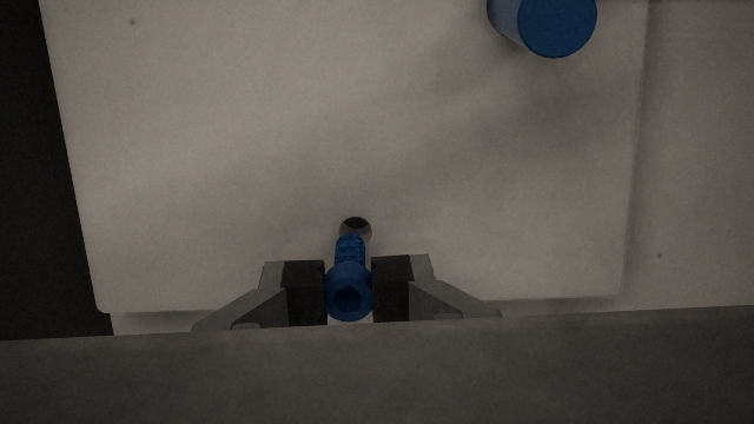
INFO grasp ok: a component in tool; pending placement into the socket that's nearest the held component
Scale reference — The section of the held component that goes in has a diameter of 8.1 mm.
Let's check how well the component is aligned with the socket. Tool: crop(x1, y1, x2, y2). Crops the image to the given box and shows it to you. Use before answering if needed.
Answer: crop(270, 200, 390, 320)
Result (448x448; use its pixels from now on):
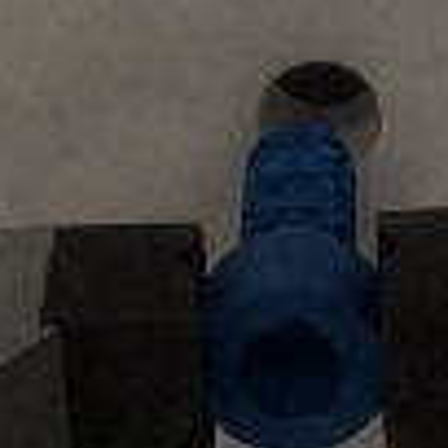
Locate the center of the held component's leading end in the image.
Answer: [301, 172]
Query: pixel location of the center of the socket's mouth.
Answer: [319, 119]
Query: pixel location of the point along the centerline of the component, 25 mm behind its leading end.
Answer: [293, 347]
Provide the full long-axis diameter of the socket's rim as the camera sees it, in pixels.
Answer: 122 px
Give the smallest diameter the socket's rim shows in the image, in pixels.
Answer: 112 px
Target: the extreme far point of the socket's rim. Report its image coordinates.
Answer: [316, 176]
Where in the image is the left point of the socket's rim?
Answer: [258, 116]
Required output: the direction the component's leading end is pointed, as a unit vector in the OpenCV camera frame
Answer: [-0.01, -0.41, 0.91]
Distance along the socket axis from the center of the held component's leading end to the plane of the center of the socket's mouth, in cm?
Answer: 0.26 cm
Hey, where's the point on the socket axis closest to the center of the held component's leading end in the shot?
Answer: [318, 133]
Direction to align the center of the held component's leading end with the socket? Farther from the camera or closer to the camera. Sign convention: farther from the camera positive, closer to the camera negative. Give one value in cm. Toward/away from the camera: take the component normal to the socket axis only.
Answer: -0.32
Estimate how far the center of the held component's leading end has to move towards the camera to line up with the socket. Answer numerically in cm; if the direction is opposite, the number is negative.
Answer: 0.32
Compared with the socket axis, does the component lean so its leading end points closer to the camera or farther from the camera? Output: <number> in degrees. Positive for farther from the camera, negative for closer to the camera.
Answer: -4
